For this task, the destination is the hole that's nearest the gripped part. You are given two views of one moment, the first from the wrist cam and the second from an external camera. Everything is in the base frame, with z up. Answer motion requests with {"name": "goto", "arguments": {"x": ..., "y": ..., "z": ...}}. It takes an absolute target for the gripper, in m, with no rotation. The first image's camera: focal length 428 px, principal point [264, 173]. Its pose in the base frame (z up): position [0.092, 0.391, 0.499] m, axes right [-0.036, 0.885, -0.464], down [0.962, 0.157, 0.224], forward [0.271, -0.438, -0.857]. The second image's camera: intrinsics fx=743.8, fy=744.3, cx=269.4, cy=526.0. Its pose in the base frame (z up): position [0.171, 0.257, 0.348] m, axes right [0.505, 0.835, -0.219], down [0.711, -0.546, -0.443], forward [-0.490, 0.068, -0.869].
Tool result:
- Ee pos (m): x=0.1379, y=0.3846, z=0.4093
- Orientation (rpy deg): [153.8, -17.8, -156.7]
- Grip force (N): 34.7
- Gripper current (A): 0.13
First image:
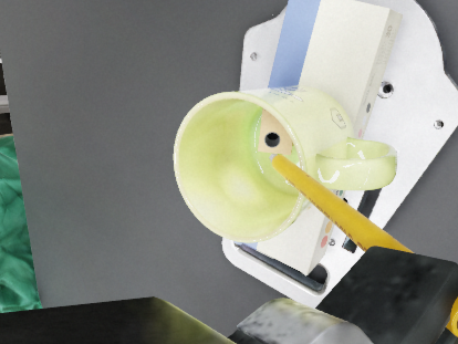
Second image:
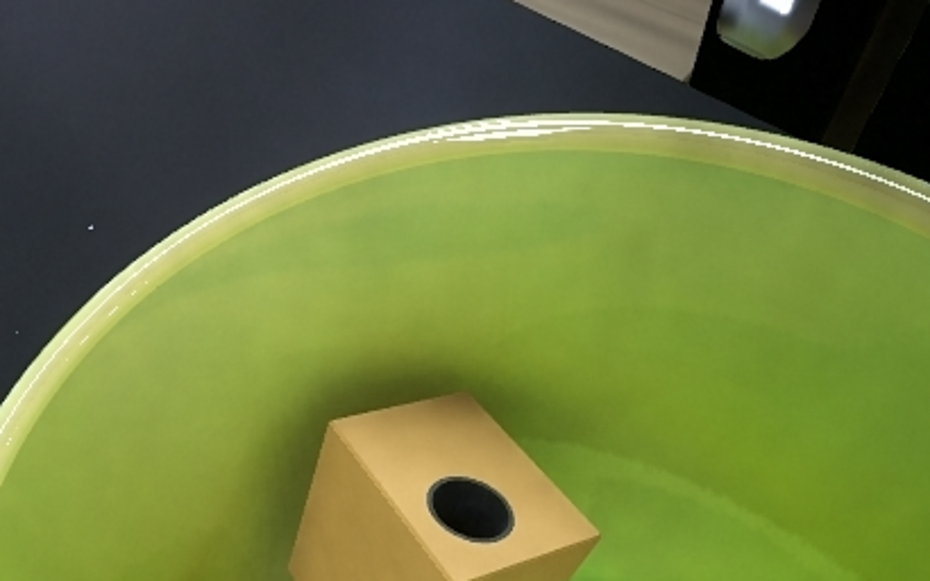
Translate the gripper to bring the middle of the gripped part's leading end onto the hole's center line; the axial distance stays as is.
{"name": "goto", "arguments": {"x": 0.1368, "y": 0.3835, "z": 0.4098}}

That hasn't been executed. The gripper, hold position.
{"name": "goto", "arguments": {"x": 0.1379, "y": 0.3846, "z": 0.4093}}

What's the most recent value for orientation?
[153.8, -17.8, -156.7]
